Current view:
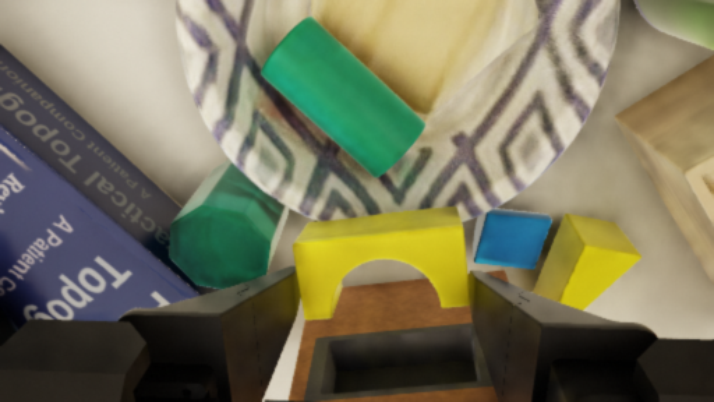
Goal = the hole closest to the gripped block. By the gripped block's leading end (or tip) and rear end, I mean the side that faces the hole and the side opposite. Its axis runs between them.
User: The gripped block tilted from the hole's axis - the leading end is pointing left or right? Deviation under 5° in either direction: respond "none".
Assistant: none
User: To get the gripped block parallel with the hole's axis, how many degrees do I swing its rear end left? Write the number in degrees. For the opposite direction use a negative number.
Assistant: +2
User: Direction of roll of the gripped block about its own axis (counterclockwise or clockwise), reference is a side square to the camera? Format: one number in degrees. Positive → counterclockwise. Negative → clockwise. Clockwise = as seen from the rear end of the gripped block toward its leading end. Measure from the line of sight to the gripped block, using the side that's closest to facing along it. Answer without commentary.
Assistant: -5
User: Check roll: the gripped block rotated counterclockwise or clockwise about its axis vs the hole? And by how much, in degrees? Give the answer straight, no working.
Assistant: clockwise, 1°
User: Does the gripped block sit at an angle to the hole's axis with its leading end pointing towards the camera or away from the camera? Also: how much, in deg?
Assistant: towards, 12°
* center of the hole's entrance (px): x=399, y=359
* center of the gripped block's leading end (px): x=388, y=298
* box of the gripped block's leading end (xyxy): [304, 276, 471, 322]
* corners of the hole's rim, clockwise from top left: x=328, y=341, x=470, y=327, x=482, y=381, x=320, y=394
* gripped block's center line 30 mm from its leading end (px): x=378, y=223
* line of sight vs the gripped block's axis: 66°
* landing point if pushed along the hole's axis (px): x=398, y=358
